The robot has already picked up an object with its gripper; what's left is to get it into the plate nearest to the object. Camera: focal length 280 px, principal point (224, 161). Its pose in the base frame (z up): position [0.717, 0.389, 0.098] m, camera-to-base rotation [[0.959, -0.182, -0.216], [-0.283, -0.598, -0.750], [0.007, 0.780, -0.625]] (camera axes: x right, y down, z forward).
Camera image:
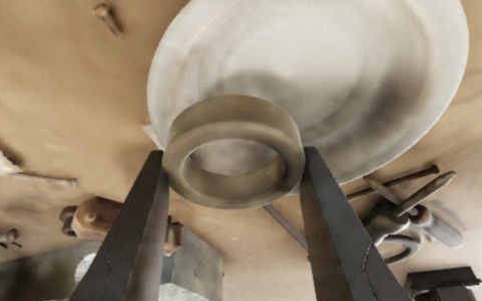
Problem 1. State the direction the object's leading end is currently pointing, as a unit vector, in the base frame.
[0.01, -0.01, -1.00]

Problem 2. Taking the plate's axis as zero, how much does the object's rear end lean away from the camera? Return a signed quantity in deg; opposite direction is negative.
-1

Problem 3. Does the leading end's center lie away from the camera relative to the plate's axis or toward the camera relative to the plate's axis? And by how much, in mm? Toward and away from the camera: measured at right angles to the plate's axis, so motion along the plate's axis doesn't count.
away, 5.0 mm

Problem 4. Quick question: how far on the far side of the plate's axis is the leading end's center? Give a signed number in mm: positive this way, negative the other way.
5.0

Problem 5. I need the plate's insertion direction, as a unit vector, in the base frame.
[0.00, 0.00, -1.00]

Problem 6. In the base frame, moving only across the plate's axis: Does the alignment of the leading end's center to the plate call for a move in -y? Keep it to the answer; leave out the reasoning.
no

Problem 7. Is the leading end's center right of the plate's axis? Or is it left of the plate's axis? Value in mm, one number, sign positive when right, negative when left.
-23.8
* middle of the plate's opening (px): (295, 120)
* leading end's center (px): (232, 146)
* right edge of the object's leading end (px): (299, 137)

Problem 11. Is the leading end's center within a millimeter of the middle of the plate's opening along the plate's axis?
no
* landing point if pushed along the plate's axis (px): (232, 138)
